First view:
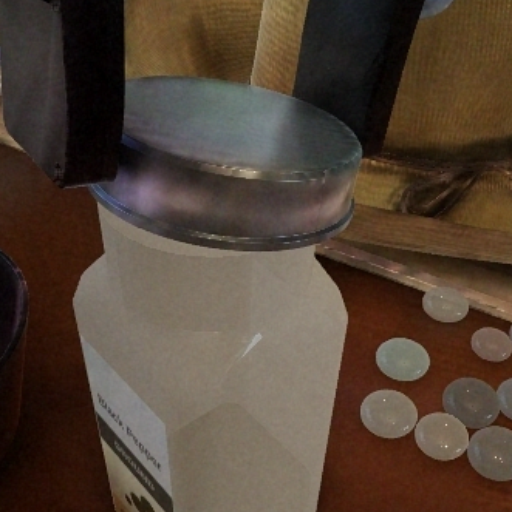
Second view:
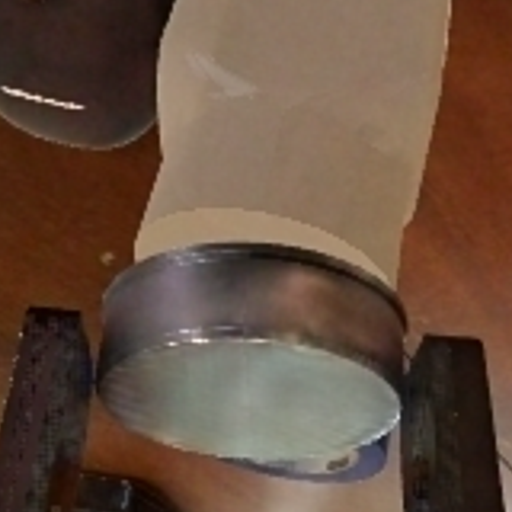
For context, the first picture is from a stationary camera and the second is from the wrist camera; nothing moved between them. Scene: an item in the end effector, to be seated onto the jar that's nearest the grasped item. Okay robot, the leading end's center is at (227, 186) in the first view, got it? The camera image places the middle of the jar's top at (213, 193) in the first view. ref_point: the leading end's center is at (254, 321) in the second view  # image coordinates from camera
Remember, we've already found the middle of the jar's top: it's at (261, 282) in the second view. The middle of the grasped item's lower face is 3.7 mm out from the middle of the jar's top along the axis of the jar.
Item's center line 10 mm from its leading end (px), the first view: (232, 130)
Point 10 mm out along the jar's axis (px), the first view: (211, 141)
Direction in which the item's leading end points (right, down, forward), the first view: [-0.24, 0.83, 0.51]
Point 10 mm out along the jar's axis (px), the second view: (246, 350)
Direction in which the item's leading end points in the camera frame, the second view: [0.05, -0.73, 0.68]
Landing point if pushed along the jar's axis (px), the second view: (259, 297)
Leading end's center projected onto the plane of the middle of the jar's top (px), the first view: (227, 205)

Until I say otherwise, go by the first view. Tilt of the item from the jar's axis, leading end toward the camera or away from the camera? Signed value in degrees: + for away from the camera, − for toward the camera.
-6

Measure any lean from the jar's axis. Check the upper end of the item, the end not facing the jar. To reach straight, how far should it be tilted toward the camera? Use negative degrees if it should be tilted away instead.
6°

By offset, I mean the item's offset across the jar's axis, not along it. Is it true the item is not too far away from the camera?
Yes

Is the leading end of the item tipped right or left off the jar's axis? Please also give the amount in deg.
Left, 6°

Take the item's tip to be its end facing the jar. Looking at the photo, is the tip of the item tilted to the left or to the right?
To the left.

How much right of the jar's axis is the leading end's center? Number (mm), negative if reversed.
2.4

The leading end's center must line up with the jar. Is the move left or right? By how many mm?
Left, 2.4 mm

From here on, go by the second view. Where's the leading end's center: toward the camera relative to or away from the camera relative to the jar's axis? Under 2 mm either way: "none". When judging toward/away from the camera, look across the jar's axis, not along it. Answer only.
Away
